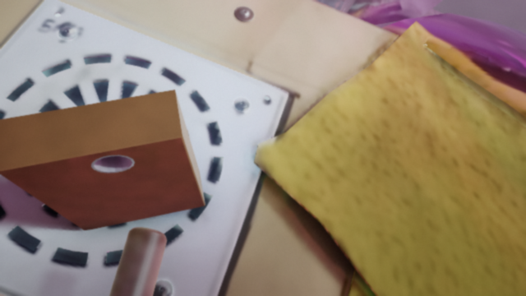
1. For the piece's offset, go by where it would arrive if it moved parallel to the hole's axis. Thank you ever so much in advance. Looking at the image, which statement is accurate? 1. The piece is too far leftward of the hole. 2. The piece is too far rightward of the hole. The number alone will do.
2

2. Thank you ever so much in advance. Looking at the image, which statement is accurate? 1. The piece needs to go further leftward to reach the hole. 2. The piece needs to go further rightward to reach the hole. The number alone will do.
1

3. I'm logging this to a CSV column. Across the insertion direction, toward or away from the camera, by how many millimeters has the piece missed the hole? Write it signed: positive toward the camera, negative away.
6.7

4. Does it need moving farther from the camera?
Yes.

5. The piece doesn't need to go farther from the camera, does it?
Yes, it does.

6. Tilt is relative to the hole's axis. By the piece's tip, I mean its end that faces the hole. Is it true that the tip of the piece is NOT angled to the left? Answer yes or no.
yes

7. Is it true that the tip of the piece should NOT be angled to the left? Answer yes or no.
no
